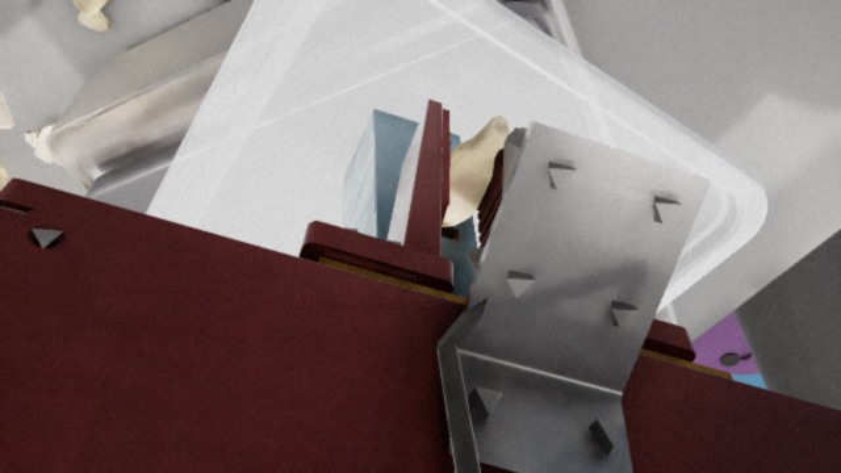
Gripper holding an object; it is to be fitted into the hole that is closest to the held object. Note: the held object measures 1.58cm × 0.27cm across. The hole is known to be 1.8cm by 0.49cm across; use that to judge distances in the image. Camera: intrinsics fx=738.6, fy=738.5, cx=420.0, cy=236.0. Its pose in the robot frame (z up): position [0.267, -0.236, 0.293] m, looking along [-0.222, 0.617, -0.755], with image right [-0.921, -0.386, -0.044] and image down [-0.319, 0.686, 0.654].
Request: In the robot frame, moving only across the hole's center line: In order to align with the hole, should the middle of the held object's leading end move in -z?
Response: No
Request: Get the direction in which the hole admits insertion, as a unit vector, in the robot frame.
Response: [0.00, 1.00, 0.00]
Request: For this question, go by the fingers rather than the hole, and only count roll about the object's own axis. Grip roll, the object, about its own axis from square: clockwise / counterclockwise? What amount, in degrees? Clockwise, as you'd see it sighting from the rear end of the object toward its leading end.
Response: Counterclockwise, 12 degrees
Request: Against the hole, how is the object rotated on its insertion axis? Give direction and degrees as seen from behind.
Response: Anticlockwise 5°
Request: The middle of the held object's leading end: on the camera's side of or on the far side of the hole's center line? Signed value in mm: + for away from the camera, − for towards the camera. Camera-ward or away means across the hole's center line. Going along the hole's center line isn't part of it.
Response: 1.6
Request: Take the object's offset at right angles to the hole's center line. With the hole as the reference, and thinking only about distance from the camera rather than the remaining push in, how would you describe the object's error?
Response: Further from the camera than the target
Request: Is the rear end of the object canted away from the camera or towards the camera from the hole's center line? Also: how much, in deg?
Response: Away, 8 degrees
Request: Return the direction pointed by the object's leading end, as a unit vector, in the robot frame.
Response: [0.06, 0.99, 0.13]
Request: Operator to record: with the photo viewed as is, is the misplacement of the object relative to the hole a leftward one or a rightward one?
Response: Rightward
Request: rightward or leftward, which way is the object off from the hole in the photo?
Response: rightward
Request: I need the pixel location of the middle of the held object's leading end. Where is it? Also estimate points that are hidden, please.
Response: (439, 223)
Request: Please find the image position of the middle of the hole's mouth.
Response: (429, 227)
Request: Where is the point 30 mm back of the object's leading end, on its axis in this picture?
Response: (493, 134)
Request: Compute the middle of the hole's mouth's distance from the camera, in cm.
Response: 20.3 cm
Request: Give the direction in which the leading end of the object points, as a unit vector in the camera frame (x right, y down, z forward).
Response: [-0.45, 0.74, 0.50]
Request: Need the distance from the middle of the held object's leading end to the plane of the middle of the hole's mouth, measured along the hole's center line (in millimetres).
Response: 1.6 mm
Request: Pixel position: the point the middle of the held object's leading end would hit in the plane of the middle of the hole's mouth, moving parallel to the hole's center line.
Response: (436, 227)
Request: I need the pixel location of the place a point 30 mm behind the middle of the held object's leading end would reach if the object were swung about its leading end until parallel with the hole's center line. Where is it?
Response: (487, 139)
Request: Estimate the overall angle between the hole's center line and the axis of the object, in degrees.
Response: 8 degrees
